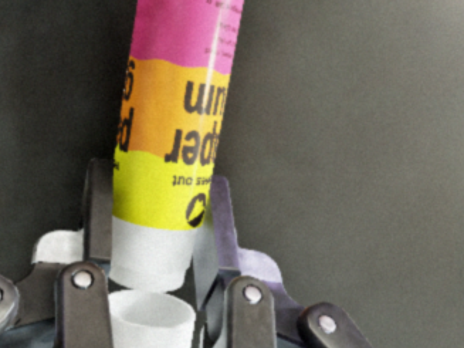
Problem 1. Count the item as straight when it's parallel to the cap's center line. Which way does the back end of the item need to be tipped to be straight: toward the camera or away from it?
The back end needs to be tipped away from the camera.
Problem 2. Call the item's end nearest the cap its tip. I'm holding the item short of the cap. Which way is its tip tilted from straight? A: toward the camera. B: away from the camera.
B
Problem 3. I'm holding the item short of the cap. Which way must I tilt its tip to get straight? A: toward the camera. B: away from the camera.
A
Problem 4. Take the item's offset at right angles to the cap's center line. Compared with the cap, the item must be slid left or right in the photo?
Right
